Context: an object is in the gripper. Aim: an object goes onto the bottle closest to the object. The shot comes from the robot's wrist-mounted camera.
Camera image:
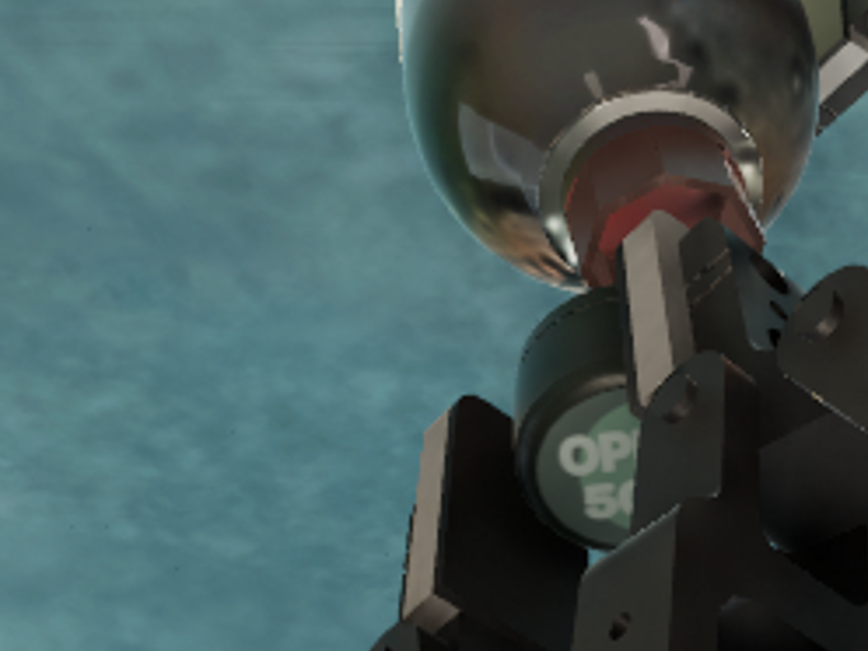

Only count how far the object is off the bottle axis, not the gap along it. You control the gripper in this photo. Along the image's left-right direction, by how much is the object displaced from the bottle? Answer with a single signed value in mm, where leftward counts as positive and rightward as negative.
+9.9 mm
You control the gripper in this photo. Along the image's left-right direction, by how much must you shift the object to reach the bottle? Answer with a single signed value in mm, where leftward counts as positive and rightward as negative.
-9.9 mm
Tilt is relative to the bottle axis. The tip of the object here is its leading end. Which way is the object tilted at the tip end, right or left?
Right
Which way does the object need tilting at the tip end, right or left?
Left
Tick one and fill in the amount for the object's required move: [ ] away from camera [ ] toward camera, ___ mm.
Toward camera, 11.0 mm
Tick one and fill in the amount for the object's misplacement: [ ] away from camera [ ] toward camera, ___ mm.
Away from camera, 11.0 mm
